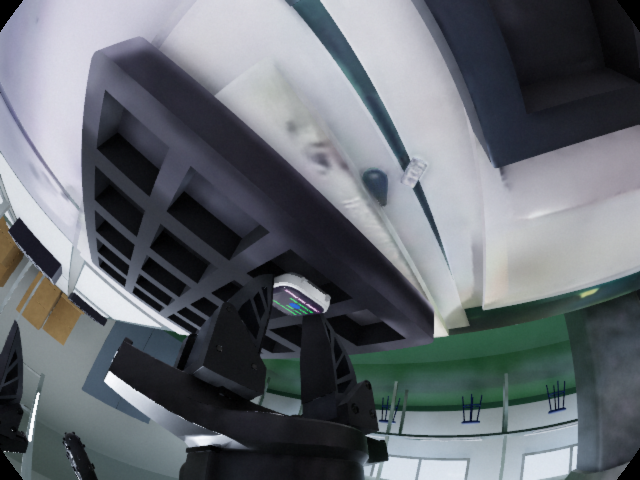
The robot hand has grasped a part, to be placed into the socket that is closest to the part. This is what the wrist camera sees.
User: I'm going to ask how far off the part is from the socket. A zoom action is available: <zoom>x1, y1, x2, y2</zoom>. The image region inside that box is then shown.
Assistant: <zoom>210, 160, 430, 380</zoom>
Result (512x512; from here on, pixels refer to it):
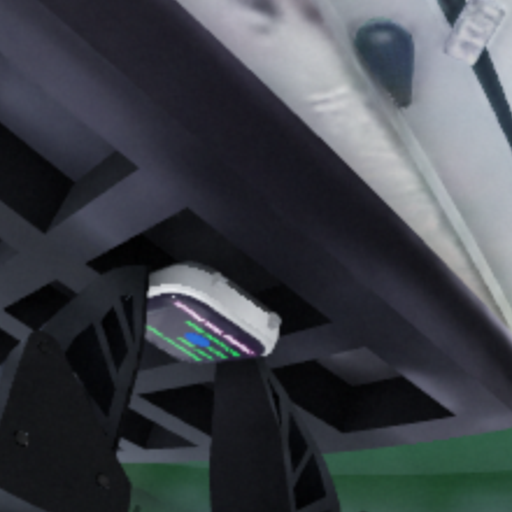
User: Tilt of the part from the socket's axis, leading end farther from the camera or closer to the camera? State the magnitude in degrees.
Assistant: Closer, 5 degrees
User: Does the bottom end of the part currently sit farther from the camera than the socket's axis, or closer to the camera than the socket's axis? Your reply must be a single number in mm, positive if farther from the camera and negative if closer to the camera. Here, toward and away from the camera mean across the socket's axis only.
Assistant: -3.5
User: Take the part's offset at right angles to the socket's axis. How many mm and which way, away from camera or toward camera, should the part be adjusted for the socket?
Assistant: 3.5 mm away from the camera.
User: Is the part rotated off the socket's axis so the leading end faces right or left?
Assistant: Right
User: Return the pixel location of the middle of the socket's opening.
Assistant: (203, 293)
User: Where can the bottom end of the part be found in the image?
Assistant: (200, 298)
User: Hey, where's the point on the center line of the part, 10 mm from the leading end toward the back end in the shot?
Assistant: (187, 328)
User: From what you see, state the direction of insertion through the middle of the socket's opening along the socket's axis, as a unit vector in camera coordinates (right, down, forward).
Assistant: [0.25, -0.72, 0.65]
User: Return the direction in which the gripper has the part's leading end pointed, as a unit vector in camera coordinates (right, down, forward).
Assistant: [0.31, -0.75, 0.58]
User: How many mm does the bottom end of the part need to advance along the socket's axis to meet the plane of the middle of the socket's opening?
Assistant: 3.9 mm
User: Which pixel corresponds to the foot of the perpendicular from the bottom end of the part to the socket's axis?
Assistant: (199, 304)
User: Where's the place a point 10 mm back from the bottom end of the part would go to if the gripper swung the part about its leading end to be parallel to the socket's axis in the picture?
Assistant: (189, 327)
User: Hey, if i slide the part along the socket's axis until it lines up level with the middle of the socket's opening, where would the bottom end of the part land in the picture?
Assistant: (204, 287)
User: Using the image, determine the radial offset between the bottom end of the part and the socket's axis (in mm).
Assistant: 3.5 mm
